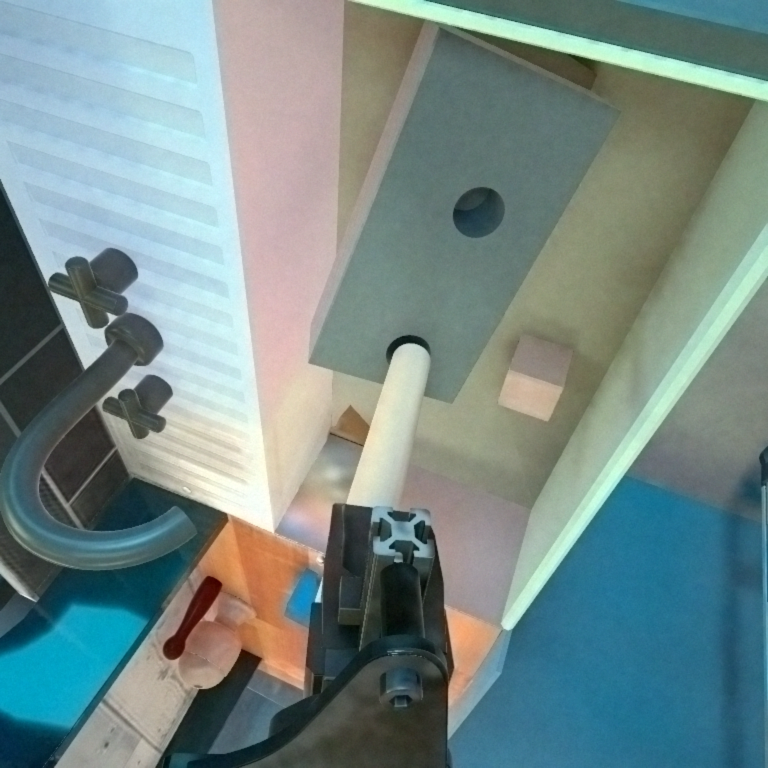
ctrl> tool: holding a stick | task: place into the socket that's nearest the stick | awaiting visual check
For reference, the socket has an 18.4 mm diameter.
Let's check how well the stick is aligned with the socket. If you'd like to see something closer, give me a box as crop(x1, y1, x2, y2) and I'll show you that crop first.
crop(330, 330, 500, 500)
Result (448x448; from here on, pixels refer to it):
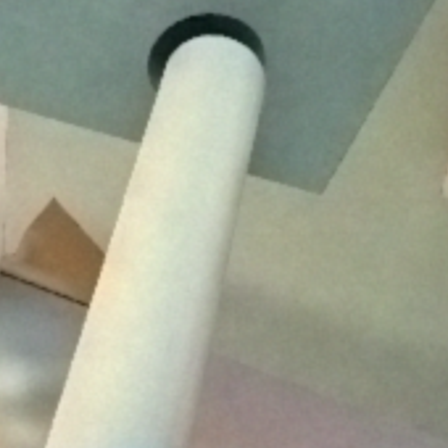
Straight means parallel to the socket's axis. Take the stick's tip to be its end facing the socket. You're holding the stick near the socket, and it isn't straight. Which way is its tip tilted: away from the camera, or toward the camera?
away
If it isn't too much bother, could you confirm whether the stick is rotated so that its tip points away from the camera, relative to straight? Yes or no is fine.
Yes
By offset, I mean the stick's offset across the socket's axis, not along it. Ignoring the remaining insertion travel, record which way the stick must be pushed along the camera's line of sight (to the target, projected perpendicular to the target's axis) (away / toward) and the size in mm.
Away, 2.3 mm
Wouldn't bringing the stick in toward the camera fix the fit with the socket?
No
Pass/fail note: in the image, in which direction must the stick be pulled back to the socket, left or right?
Left
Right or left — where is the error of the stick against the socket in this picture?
Right
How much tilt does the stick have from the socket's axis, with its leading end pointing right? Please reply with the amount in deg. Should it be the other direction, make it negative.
12.0
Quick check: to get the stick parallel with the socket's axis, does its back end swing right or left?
Right
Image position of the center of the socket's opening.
(206, 64)
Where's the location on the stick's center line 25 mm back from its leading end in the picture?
(191, 169)
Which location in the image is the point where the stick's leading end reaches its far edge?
(221, 121)
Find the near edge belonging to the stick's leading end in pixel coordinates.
(209, 34)
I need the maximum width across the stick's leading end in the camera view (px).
101 px
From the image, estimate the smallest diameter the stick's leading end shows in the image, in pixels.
86 px
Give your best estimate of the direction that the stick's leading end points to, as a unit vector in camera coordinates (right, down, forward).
[0.17, -0.53, 0.83]
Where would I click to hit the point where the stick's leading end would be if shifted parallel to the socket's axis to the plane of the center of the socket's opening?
(210, 51)
